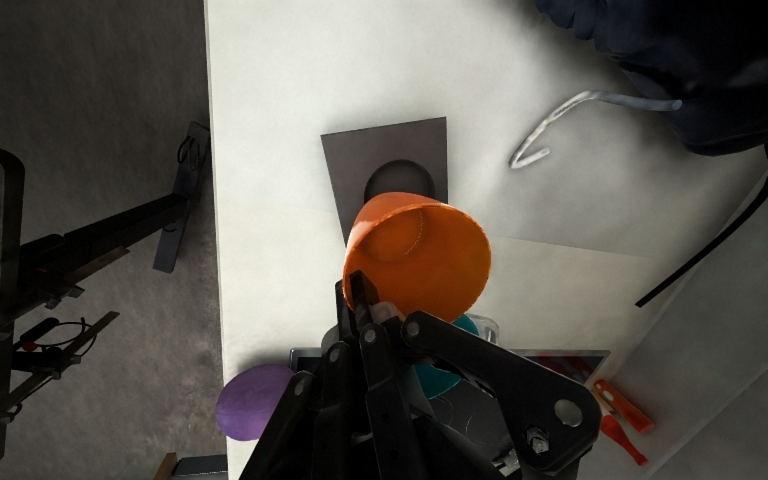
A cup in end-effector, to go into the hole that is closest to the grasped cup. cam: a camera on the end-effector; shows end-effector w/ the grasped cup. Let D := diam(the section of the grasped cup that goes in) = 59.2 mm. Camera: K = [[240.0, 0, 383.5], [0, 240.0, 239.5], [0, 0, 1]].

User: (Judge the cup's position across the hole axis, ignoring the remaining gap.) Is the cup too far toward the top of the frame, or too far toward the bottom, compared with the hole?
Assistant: Too far toward the bottom
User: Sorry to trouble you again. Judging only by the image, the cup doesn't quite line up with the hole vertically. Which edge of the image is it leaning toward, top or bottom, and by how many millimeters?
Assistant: Bottom, 17.2 mm
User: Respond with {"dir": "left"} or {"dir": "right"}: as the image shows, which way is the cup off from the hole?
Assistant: {"dir": "left"}
